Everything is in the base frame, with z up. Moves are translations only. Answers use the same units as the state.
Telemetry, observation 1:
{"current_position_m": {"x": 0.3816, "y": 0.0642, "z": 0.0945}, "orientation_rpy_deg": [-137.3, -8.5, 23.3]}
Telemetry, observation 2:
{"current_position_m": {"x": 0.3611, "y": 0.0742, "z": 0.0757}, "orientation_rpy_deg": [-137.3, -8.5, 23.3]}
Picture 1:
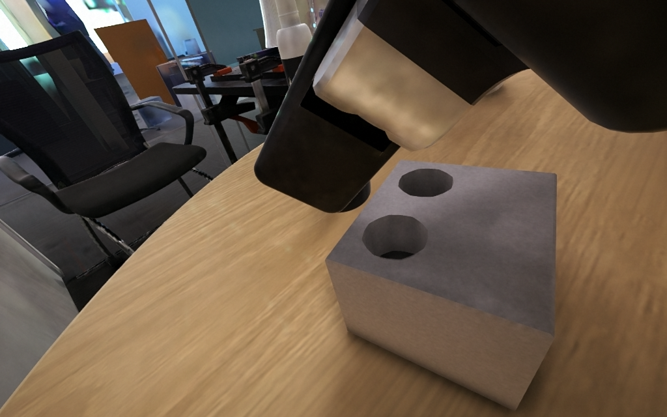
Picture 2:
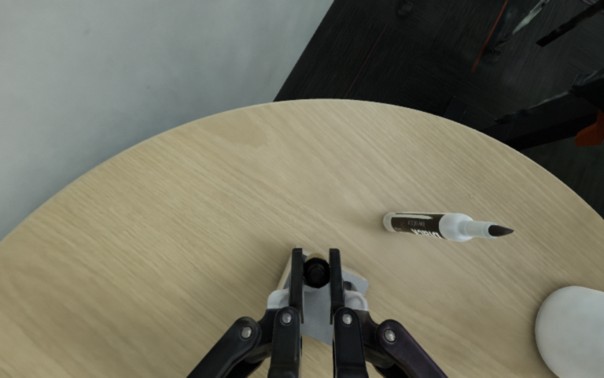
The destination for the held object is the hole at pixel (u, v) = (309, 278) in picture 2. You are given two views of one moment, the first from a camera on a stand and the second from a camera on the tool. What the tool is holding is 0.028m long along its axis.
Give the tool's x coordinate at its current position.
0.3611
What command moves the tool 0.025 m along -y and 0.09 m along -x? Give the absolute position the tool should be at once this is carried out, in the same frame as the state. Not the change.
{"x": 0.2711, "y": 0.0492, "z": 0.0757}
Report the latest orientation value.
[-137.3, -8.5, 23.3]
